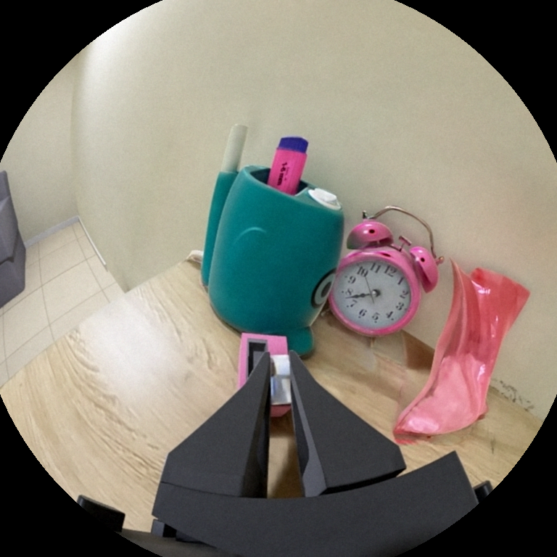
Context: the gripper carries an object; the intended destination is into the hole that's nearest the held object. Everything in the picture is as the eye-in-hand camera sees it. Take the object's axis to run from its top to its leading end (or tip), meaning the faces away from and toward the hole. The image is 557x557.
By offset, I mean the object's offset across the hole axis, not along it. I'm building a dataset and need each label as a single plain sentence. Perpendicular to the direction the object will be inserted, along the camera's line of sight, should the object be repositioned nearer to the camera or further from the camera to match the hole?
It should be repositioned further from the camera.
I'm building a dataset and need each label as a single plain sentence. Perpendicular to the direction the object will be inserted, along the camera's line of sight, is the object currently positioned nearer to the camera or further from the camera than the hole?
It is positioned nearer to the camera.
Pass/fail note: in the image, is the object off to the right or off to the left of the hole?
Off to the right
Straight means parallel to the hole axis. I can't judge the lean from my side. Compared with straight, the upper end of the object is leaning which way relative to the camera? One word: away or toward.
toward
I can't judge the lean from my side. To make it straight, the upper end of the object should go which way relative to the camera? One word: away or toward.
away
